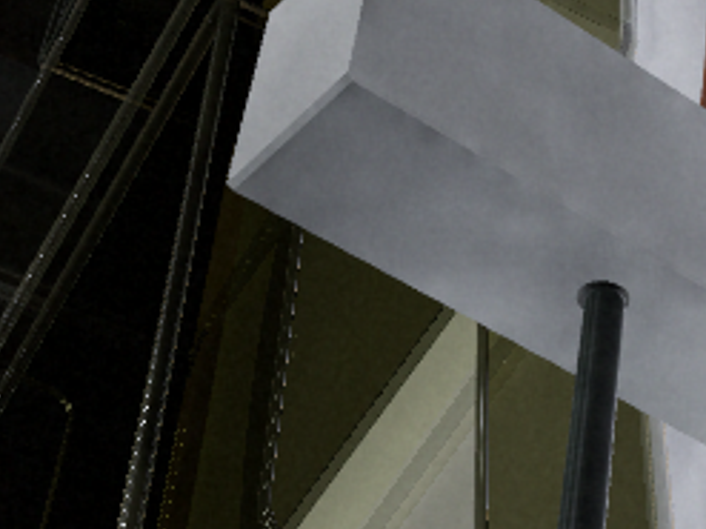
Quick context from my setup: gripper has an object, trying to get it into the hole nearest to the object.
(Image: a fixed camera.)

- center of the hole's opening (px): (603,298)
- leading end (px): (605,294)
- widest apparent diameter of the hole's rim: 54 px
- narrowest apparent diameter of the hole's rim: 35 px
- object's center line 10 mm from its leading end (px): (597,376)
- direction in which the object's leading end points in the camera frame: [0.02, -0.73, 0.68]
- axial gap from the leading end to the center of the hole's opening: 4 mm
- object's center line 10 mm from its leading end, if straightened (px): (599,376)
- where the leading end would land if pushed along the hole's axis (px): (608,265)
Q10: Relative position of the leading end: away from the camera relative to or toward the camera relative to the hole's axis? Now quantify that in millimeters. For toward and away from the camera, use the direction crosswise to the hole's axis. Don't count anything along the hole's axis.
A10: toward, 5 mm
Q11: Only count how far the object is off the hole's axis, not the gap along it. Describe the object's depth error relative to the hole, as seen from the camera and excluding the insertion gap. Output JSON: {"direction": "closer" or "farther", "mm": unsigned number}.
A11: {"direction": "closer", "mm": 5}
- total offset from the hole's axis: 5 mm
